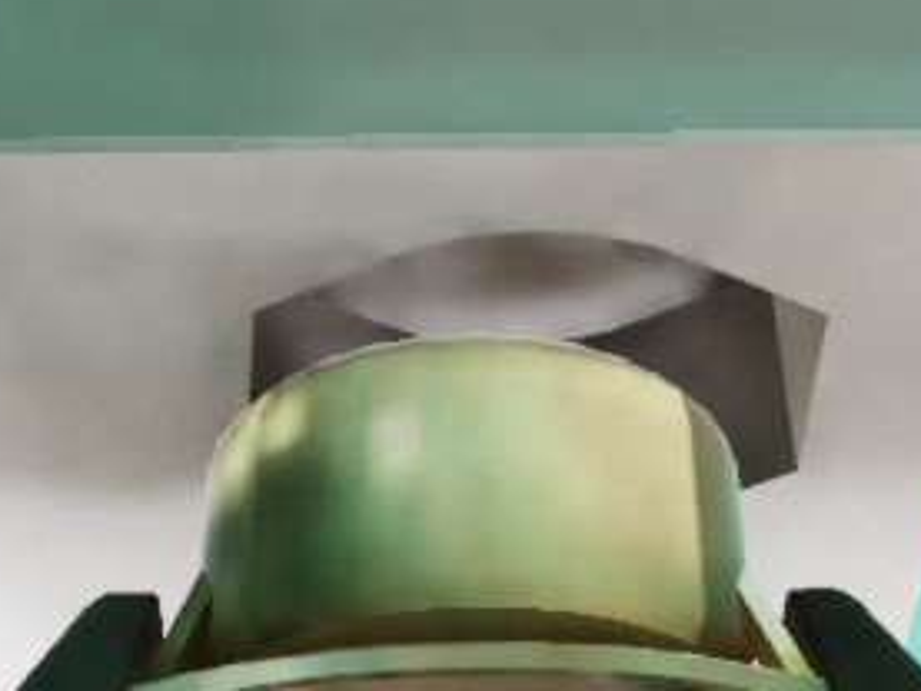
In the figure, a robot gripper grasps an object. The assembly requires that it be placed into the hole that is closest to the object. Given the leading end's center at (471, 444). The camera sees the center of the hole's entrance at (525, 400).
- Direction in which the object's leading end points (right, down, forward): [-0.02, -0.75, 0.66]
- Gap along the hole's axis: 4 mm
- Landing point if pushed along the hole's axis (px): (469, 378)

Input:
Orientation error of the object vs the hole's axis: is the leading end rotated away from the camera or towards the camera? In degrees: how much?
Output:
Towards, 5°

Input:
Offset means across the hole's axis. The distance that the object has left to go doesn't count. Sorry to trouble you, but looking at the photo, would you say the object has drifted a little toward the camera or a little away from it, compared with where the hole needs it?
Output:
toward

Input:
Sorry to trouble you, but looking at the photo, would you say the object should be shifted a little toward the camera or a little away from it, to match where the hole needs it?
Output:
away
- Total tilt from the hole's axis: 5°
